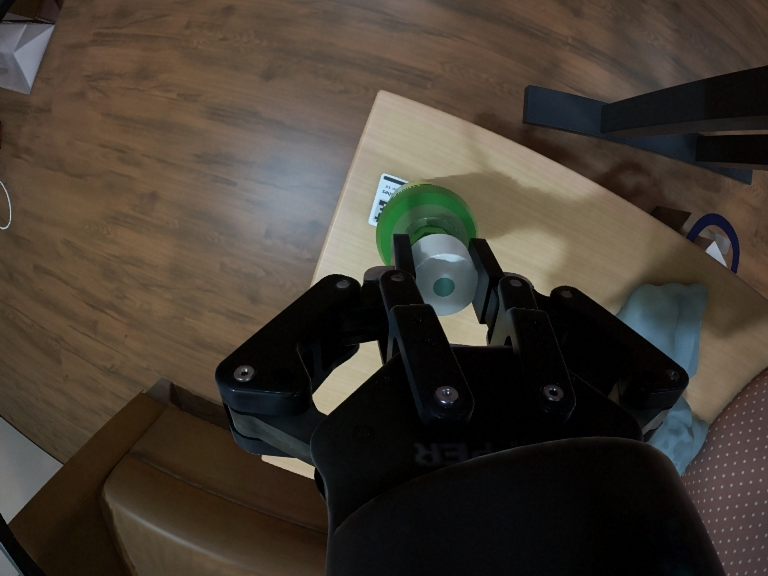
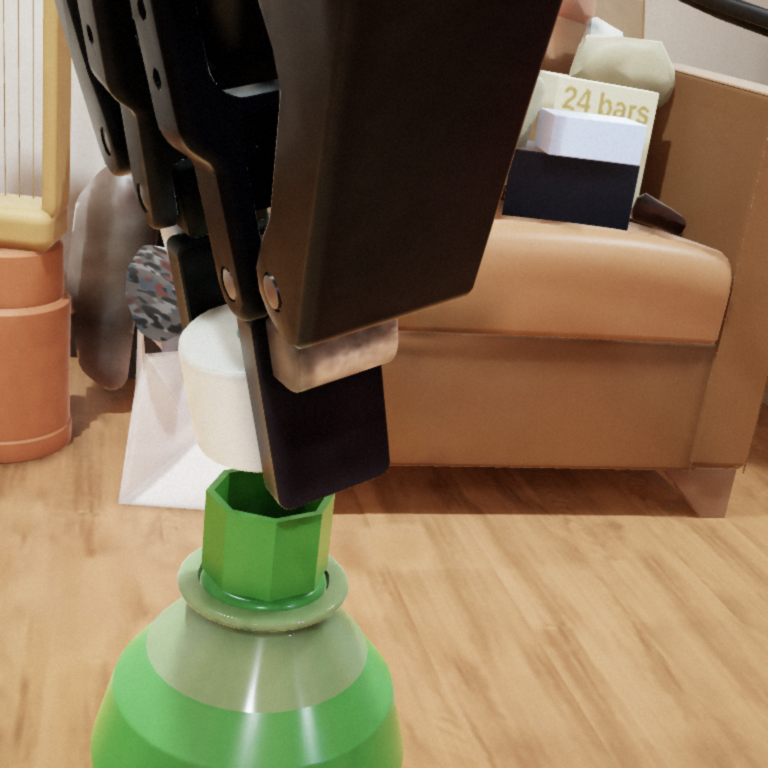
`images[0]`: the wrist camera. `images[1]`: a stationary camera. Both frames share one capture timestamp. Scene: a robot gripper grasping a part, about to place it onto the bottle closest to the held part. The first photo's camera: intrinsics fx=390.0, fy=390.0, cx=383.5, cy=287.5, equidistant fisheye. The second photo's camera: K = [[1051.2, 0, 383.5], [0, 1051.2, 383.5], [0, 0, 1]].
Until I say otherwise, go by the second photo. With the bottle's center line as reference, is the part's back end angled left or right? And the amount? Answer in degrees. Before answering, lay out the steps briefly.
Leading end at [276, 426]
10 mm back along its center line: [269, 381]
If it were straight, that would be at [280, 376]
The difference has a component of 10.5 px left
At about 5.49 px/mm, that's 10.5 / 5.49 = 1.9 mm
Its back end leans asin(1.9 / 10) = 11° that way, so its leading end points right
=> left, 11°

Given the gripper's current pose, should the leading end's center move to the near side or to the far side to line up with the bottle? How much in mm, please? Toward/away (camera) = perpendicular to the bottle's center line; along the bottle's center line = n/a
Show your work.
The second photo: leading end at [276, 426], bottle at [271, 491]
The first photo: leading end at [437, 263], bottle at [434, 255]
Let g be the gap along the axis, d the offset away from the second photo's camera, and s the offset to the right in the second photo
s ≈ -0.1 mm
In the second photo it looks 12.1 mm out along the axis: 0.89 g + 0.45 d = 12.1
In the first photo it looks 3.6 mm out along the axis: 0.22 g - 0.74 d - 0.64 s = 3.6
Solving: g = 13.9 mm, d = -0.6 mm
=> far side, 0.6 mm

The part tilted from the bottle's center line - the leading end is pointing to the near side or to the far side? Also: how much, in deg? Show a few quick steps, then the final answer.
If it were straight, the part would be seen about 67° from end-on
It's seen about 57° from end-on
Its back end leans 67 - 57 = 10° to the near side, so its leading end points to the far side
=> far side, 10°
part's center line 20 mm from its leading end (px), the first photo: [443, 286]
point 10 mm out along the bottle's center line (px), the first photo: [435, 260]
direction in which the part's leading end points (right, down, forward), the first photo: [-0.02, -0.53, 0.85]
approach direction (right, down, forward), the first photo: [0.05, -0.29, 0.96]
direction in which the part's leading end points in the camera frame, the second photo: [0.07, 0.85, 0.52]
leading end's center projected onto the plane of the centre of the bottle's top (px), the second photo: [270, 492]
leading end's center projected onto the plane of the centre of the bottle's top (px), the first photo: [434, 256]
